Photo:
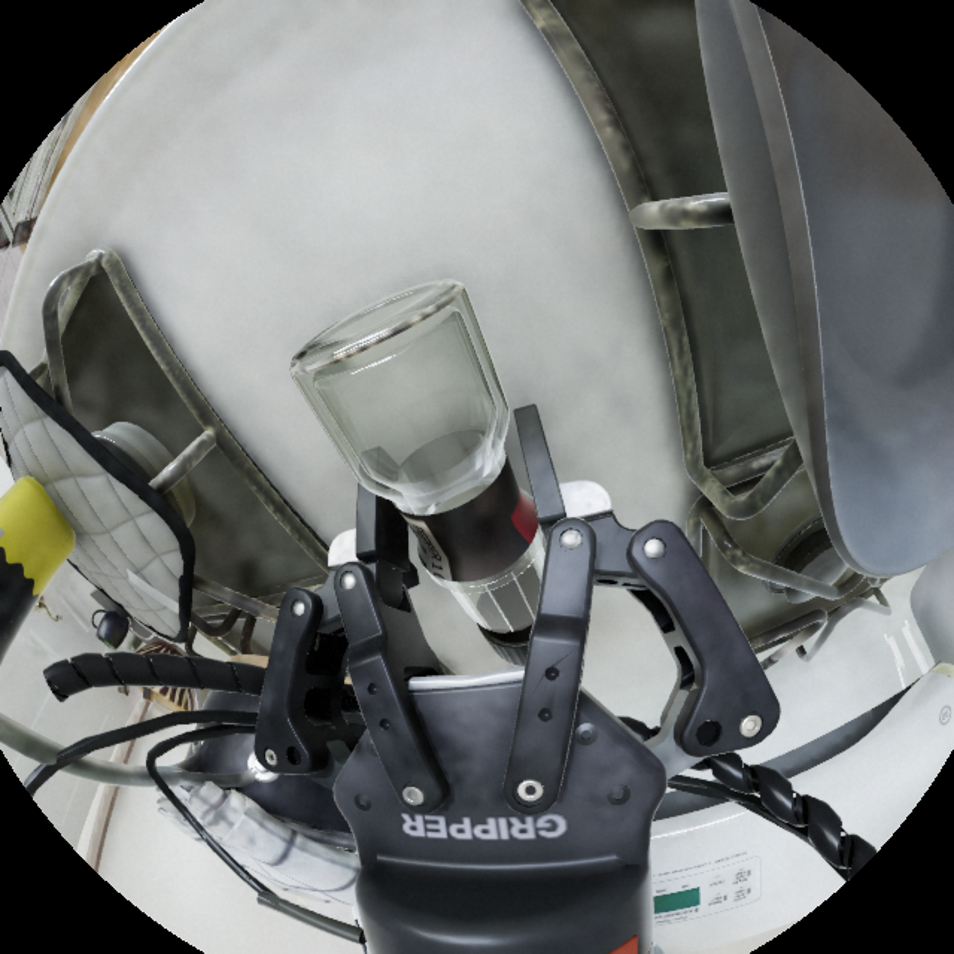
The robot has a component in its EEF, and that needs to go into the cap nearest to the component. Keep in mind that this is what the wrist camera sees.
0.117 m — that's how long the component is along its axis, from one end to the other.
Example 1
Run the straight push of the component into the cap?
Not yet. Swing the component's rear end 3 deg further from the camera, pivoting on its leading end. Move the component 2.4 mm to the right and 2.1 mm further from the camera. Then slide it straight in.
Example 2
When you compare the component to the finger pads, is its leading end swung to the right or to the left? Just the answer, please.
right
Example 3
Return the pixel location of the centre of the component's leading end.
(509, 593)
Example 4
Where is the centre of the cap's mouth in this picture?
(521, 603)
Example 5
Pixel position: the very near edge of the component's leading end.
(526, 628)
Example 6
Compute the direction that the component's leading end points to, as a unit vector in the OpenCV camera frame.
[0.33, 0.73, 0.60]
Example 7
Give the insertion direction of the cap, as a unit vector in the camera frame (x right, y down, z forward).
[0.34, 0.76, 0.56]
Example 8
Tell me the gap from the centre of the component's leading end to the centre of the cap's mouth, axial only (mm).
12.9 mm
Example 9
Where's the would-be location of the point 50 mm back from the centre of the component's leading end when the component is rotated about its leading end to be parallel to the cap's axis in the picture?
(466, 507)
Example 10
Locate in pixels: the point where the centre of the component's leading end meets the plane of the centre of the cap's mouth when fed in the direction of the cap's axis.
(517, 609)
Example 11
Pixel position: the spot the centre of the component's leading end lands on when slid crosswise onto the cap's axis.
(513, 587)
